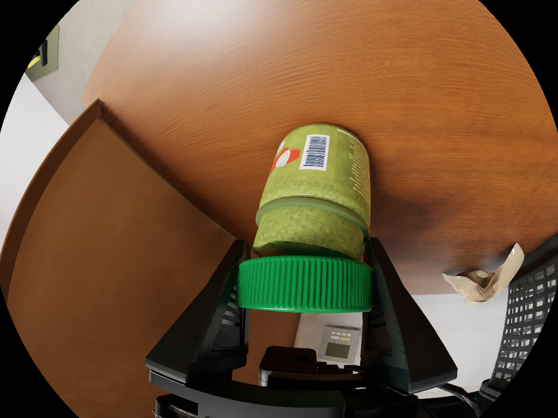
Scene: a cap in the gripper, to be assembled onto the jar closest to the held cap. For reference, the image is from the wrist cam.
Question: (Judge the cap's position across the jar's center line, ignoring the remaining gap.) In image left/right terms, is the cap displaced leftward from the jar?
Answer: No

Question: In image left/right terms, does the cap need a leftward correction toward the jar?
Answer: Yes

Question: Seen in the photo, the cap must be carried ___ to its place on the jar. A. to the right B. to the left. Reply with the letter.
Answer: B

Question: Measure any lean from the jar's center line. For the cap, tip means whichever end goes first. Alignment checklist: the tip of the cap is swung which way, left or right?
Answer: left

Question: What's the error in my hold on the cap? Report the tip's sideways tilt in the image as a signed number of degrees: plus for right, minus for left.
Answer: -9.0°

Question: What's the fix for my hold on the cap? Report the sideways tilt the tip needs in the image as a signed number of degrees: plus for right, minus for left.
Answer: 9.0°

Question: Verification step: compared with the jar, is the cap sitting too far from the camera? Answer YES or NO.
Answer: NO
